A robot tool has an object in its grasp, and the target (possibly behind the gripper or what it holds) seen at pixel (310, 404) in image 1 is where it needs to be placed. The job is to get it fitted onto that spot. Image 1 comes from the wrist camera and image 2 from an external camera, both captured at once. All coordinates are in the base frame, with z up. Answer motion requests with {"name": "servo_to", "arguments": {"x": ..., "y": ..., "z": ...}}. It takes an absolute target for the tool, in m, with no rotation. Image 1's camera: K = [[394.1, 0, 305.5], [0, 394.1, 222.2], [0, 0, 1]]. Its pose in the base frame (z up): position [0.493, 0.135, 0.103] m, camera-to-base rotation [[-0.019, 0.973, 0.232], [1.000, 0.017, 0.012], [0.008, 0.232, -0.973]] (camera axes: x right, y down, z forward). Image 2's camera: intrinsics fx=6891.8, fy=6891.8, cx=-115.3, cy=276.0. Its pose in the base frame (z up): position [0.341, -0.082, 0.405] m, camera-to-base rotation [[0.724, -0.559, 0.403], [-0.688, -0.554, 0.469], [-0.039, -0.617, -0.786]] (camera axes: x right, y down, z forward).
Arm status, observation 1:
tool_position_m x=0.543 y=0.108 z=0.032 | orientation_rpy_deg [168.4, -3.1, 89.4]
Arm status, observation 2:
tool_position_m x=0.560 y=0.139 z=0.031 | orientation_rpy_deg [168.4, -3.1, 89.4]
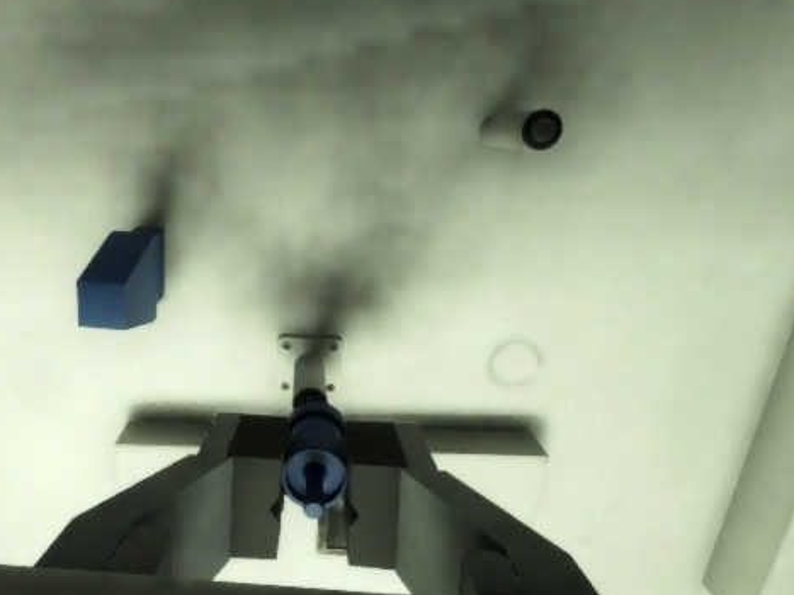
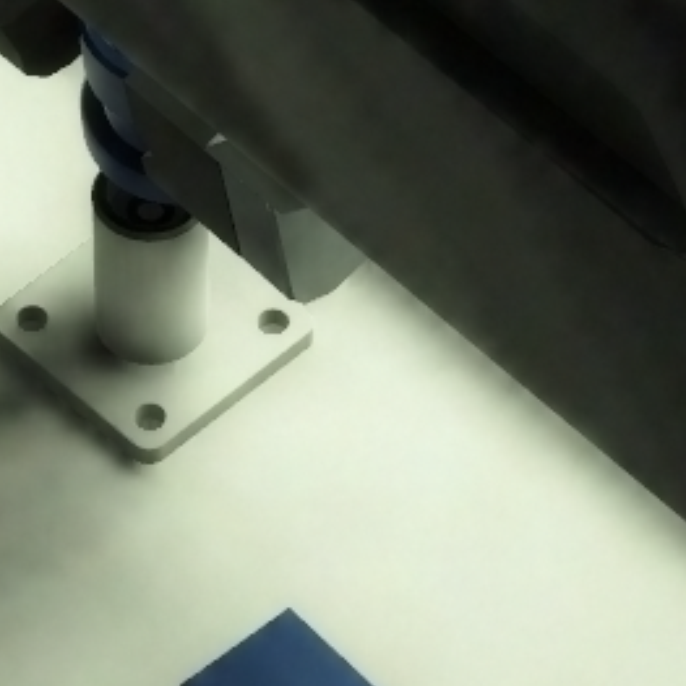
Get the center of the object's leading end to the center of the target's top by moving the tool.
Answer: {"name": "servo_to", "arguments": {"x": 0.555, "y": 0.138, "z": 0.029}}
